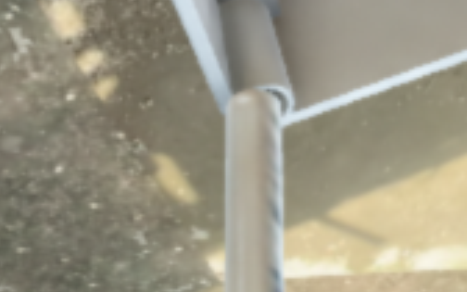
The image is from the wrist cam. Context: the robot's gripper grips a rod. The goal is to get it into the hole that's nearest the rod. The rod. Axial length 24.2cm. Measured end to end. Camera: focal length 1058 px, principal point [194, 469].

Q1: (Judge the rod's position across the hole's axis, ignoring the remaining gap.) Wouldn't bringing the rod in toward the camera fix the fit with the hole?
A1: No
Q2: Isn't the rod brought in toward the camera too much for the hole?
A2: Yes
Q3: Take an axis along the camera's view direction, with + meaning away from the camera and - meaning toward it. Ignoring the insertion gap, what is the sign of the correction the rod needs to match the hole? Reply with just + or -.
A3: +
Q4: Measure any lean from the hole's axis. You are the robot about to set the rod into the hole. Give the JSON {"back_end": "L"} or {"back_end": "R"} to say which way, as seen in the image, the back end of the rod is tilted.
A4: {"back_end": "L"}
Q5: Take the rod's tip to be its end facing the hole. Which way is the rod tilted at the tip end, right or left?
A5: Right
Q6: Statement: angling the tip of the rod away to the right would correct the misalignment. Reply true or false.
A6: false
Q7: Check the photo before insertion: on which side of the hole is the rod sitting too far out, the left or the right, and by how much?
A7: The left, 1.6 mm
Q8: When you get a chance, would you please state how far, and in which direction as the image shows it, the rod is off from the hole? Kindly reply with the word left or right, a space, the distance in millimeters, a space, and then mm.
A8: left 1.6 mm
